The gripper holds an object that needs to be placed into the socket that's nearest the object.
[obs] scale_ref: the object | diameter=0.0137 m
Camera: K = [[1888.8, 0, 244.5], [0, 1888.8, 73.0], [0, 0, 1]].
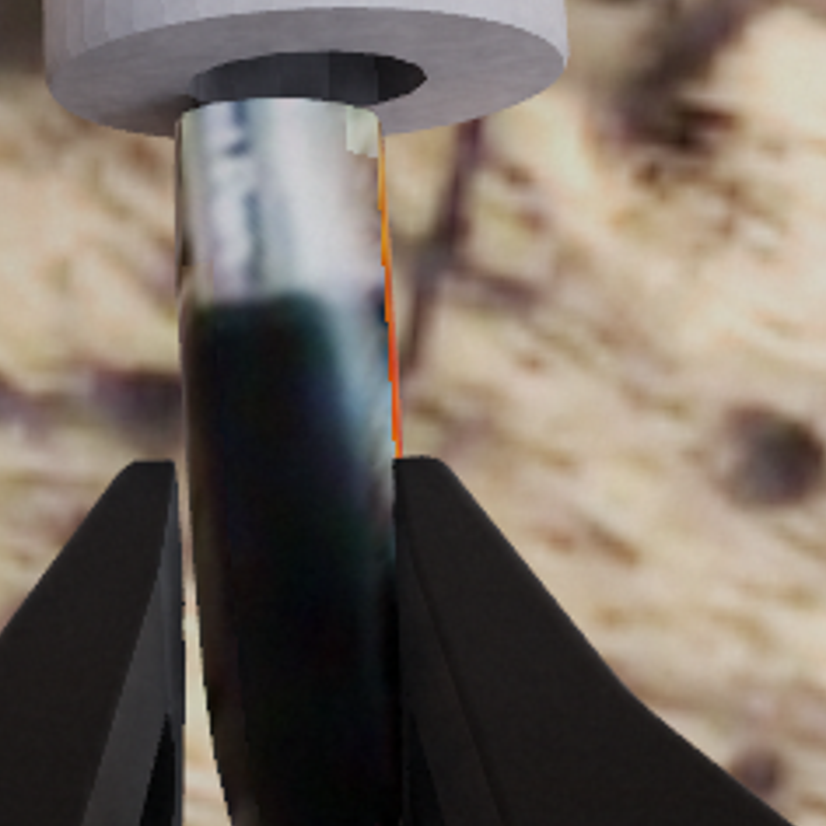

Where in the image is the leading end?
(277, 119)
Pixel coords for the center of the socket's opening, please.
(306, 84)
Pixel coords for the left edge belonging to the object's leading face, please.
(173, 123)
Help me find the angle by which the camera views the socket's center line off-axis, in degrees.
75 degrees
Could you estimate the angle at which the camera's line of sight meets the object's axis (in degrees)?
77 degrees
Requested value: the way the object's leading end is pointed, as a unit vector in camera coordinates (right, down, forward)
[-0.03, -0.97, 0.25]
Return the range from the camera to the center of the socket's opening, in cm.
11.8 cm
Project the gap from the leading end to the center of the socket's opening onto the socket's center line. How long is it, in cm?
0.10 cm
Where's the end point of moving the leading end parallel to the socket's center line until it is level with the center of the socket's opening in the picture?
(276, 104)
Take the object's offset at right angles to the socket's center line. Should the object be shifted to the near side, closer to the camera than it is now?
Yes
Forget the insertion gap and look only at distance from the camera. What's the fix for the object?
Move it toward the camera.
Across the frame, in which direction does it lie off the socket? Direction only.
left
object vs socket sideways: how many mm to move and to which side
1.9 mm, right
